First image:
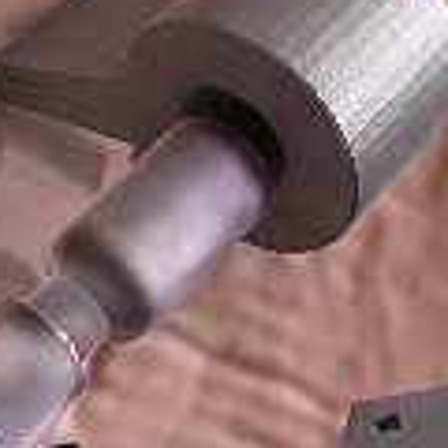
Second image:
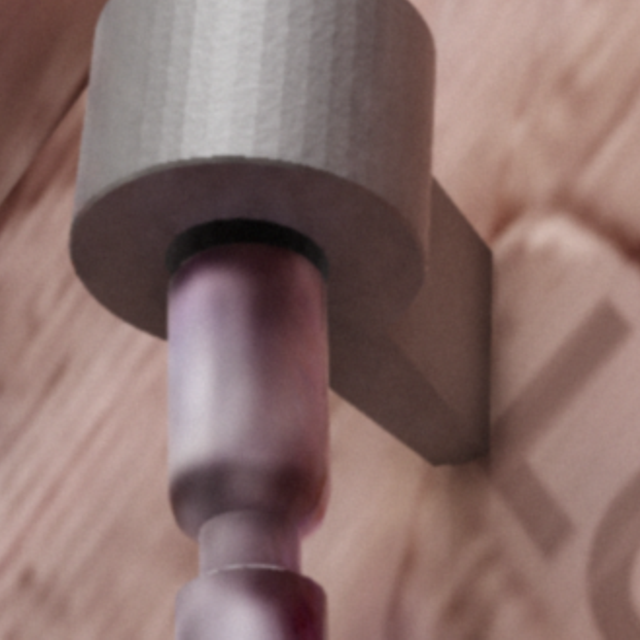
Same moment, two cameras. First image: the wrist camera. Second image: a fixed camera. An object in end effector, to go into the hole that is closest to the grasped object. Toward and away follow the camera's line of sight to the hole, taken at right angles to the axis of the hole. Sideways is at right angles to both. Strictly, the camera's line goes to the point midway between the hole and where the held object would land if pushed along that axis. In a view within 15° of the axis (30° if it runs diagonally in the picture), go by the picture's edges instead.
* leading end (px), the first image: [225, 163]
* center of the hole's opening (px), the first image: [230, 141]
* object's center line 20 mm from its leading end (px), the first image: [135, 250]
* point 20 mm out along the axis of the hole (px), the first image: [146, 222]
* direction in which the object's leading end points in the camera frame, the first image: [0.70, -0.57, 0.44]
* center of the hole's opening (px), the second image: [247, 264]
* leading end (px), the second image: [246, 281]
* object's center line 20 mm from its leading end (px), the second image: [248, 437]
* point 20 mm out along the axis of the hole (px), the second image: [234, 415]
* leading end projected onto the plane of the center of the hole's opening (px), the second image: [249, 256]
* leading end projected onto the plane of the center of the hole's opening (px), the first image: [239, 149]
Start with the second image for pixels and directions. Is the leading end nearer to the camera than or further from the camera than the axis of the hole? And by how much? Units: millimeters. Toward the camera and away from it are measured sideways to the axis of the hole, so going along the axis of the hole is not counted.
nearer, 1.8 mm
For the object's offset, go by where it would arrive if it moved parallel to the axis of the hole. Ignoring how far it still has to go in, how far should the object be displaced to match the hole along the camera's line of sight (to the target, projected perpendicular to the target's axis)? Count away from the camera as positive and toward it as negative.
+1.8 mm
